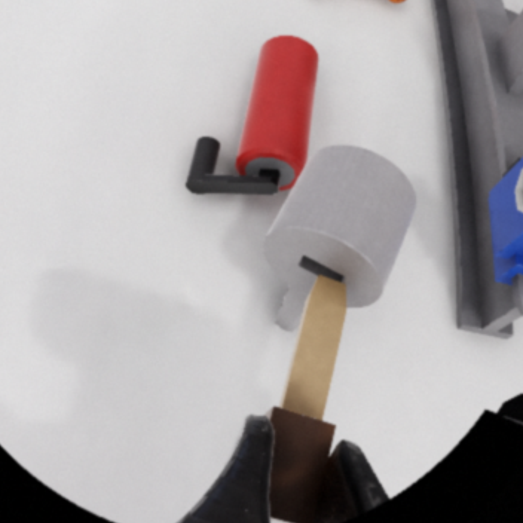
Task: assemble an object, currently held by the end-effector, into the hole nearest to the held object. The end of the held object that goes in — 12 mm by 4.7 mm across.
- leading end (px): (331, 280)
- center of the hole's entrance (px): (321, 271)
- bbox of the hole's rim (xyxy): [297, 254, 346, 286]
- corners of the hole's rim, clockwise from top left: (303, 254), (346, 277), (338, 286), (297, 265)
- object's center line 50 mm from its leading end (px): (295, 435)
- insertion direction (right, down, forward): [0.42, -0.83, 0.36]
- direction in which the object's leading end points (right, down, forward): [0.25, -0.88, 0.40]
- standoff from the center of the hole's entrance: 1.3 mm
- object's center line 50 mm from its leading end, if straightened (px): (264, 425)
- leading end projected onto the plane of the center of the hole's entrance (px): (333, 276)
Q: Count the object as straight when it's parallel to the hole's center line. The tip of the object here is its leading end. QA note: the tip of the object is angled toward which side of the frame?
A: Left
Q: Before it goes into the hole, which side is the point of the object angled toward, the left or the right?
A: It's angled toward the left.
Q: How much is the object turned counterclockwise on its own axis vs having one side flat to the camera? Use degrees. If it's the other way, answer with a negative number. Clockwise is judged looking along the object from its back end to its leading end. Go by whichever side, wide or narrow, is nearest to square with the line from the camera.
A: -14
